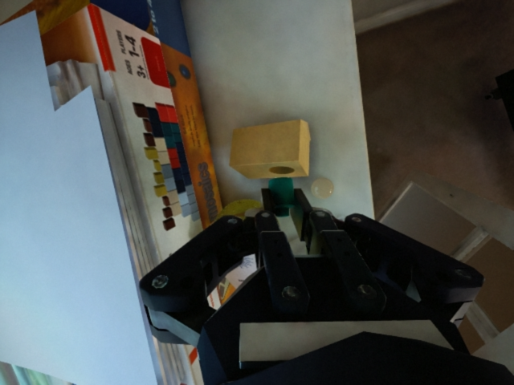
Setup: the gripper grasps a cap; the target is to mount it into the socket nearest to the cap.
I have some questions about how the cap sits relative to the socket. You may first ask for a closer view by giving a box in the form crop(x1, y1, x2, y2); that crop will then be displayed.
crop(230, 140, 330, 240)
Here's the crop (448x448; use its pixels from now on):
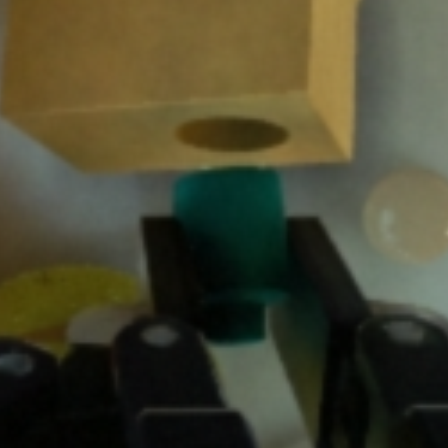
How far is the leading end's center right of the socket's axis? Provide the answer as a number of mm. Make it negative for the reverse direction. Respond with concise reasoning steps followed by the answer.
Leading end at (226, 178), socket at (230, 135)
Gap along the axis ≈ 9.7 mm
Pushed straight in, it lands at (229, 123)
Its miss has a component of 2.0 px left
Scale that way ≈ 5.84 px/mm
Offset = 2.0 / 5.84 = 0.3 mm
Answer: -0.3
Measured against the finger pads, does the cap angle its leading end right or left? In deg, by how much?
0°
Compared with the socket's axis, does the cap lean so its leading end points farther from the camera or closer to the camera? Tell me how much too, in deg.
1° closer
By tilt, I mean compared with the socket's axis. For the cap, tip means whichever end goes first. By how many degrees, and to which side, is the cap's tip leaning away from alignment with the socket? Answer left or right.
6 degrees, left
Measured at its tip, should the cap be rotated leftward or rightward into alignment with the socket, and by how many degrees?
Rightward, 6°
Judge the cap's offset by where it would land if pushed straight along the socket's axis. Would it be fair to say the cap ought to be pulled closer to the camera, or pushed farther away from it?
pushed
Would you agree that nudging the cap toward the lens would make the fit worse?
Yes
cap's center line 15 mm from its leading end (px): (230, 267)
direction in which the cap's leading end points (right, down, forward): [-0.02, -0.98, 0.22]
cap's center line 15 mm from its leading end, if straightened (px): (221, 267)
